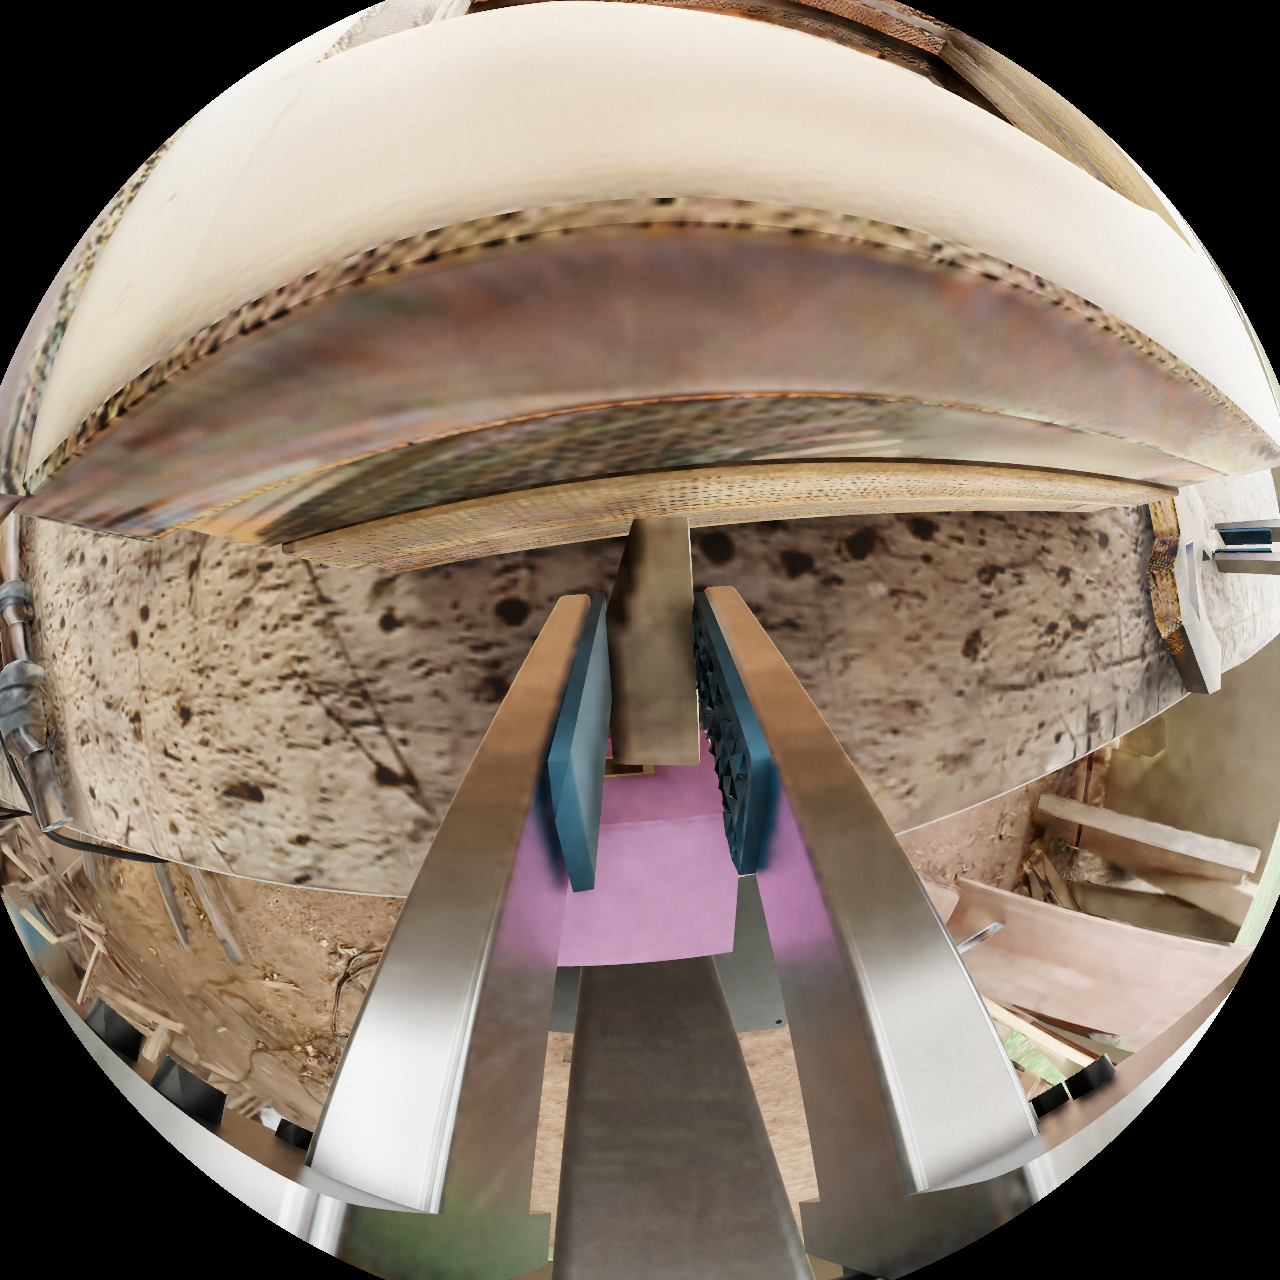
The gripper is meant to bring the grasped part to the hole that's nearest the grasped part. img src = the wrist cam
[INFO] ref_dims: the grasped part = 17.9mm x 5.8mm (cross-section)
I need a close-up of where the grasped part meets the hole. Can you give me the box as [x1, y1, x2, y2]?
[450, 440, 940, 930]
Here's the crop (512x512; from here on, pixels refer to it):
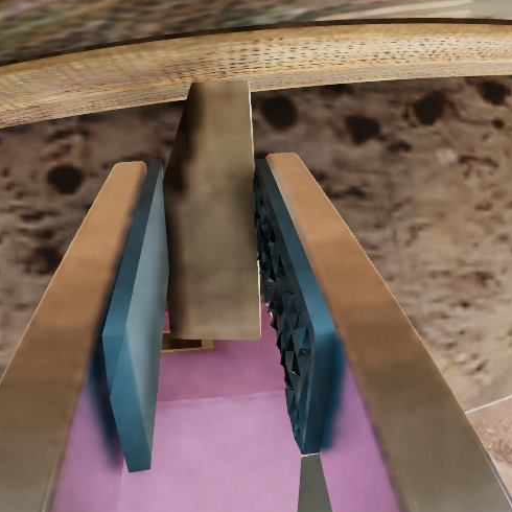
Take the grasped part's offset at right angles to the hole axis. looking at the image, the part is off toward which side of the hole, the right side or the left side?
the right side
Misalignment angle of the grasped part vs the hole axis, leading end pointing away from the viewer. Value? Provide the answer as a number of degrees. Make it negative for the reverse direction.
-1
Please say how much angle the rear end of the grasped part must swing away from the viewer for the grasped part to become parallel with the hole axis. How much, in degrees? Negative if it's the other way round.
-1
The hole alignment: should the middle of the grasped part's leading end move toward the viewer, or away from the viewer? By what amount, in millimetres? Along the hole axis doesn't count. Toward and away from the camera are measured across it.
Away, 7.5 mm
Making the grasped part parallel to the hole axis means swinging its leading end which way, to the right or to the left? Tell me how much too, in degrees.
0 deg
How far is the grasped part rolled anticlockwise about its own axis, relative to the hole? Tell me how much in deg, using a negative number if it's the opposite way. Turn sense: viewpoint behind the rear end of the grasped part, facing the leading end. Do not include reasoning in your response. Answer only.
-11
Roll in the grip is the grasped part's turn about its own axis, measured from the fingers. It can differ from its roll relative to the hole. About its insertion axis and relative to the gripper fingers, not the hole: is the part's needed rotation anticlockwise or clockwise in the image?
anticlockwise
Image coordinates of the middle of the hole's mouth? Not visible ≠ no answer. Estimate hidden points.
(157, 341)
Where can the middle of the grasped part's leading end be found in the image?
(216, 333)
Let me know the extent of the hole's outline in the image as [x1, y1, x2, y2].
[111, 330, 202, 353]
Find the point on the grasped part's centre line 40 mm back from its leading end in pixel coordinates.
(204, 133)
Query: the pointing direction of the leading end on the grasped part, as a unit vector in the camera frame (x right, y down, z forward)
[0.06, 0.97, 0.24]
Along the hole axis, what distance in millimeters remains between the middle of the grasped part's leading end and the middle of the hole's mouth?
5.1 mm
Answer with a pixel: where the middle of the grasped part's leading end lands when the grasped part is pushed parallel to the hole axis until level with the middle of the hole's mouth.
(217, 354)
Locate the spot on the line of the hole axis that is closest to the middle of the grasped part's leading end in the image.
(154, 321)
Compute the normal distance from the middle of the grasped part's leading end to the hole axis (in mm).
14.8 mm
